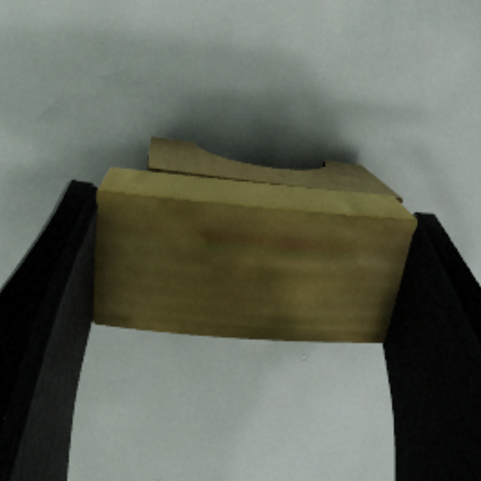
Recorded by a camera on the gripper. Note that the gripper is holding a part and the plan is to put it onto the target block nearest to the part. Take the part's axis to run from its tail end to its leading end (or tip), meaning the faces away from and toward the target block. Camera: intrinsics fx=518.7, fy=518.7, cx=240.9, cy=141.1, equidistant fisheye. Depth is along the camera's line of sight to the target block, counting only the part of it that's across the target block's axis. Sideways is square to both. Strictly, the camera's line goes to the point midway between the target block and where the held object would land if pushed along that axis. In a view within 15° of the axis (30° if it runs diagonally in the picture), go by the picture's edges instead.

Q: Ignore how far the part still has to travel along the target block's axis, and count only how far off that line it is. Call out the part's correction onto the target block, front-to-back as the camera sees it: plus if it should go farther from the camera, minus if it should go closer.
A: +4.9 mm

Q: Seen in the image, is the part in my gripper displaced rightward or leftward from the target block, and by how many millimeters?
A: Leftward, 4.9 mm

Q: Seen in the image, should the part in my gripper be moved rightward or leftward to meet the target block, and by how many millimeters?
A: Rightward, 4.9 mm

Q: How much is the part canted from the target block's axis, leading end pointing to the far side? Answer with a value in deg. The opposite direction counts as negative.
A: 2.0

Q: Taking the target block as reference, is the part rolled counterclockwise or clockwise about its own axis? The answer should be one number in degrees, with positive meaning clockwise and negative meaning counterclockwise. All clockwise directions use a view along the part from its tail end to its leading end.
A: -2.5

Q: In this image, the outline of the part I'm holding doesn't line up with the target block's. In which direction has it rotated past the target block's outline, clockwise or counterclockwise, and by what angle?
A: Counterclockwise, 2.5°.

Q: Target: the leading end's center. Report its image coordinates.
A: (247, 245)

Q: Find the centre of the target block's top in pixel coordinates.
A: (271, 245)

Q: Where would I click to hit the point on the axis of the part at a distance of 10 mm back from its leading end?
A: (252, 267)

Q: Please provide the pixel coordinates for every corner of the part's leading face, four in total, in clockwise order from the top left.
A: (109, 165), (394, 194), (366, 309), (104, 289)

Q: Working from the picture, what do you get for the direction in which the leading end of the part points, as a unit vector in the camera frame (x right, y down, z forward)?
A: [-0.08, -0.24, 0.97]

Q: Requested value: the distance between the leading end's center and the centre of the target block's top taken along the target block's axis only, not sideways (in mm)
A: 5.3

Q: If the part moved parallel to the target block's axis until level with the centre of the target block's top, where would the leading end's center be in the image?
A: (243, 235)

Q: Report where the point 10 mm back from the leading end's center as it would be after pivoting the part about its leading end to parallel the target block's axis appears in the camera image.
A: (255, 267)

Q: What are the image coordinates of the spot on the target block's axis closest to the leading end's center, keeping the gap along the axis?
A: (276, 255)
